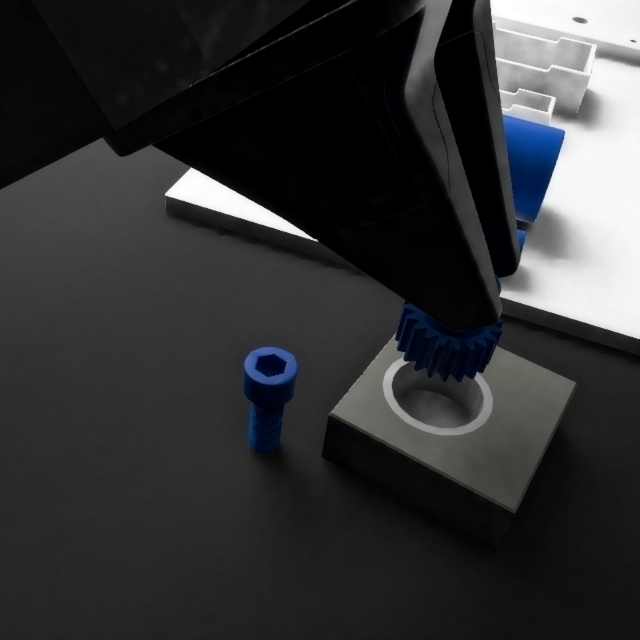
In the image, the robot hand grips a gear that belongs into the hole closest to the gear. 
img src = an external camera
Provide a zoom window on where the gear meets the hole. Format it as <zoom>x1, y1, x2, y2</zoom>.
<zoom>330, 280, 540, 490</zoom>
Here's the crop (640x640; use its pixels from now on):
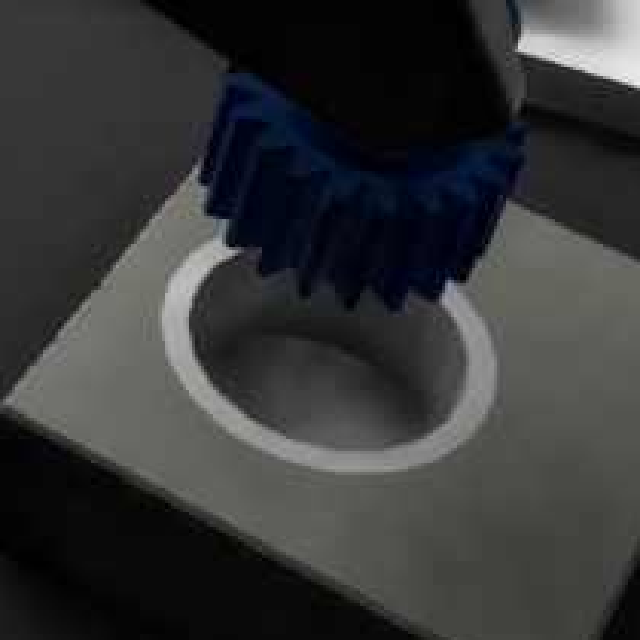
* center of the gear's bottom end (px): x=342, y=201
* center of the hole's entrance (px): x=328, y=340
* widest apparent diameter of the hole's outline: 288 px
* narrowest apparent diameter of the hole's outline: 200 px
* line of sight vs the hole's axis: 45°
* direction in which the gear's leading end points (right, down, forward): [-0.14, 0.72, 0.68]
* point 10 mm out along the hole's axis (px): x=355, y=256
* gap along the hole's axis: 19 mm
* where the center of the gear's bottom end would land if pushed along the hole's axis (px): x=290, y=372
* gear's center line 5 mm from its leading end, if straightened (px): x=357, y=153

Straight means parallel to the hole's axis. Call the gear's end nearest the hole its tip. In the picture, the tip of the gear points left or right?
left

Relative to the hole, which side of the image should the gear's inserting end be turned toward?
Right

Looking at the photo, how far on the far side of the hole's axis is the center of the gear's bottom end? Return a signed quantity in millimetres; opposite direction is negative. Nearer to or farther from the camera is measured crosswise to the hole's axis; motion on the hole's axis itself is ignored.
-5
